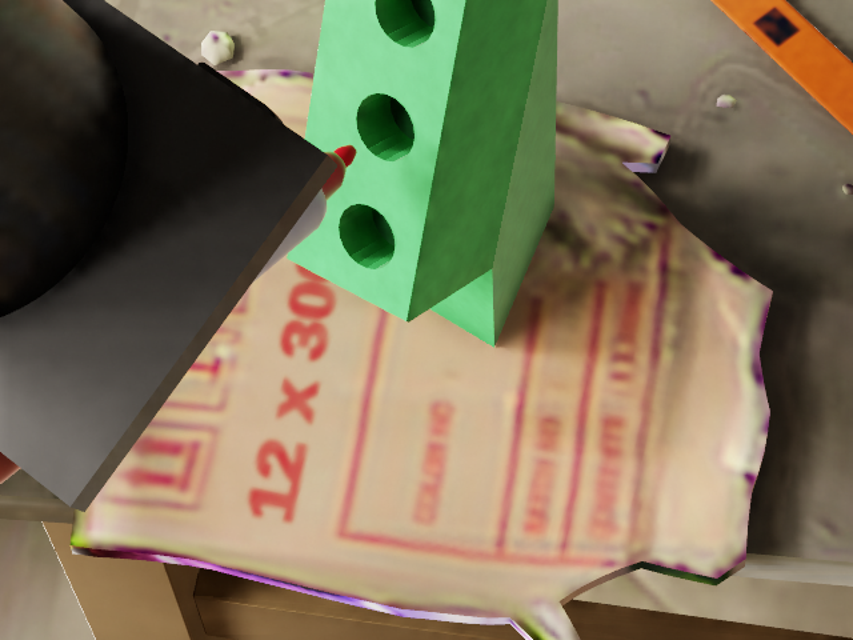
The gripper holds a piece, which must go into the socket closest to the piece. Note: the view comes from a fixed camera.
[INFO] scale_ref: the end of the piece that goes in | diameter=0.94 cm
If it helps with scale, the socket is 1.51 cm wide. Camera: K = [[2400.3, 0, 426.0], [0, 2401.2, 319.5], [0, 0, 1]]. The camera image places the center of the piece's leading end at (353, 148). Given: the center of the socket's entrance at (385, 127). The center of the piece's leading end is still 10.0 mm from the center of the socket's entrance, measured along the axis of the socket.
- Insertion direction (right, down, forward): [0.57, -0.37, 0.73]
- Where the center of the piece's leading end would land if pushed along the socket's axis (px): (381, 133)
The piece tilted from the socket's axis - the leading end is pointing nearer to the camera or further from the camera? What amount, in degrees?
Nearer, 12°
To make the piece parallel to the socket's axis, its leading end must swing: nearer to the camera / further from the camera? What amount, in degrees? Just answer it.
Further, 12°
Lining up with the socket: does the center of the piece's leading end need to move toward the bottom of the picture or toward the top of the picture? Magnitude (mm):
Up, 0.8 mm
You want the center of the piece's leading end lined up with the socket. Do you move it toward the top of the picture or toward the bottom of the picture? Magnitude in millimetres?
Up, 0.8 mm
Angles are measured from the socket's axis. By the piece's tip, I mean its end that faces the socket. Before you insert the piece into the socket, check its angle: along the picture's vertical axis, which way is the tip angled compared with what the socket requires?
Up
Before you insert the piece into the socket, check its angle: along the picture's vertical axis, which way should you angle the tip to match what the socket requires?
Down
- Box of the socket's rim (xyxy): [356, 93, 414, 161]
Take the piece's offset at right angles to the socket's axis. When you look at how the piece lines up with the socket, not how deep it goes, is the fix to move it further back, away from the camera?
No
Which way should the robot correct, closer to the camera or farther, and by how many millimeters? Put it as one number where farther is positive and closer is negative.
-1.8 mm
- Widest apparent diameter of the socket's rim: 71 px
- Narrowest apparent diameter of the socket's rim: 53 px
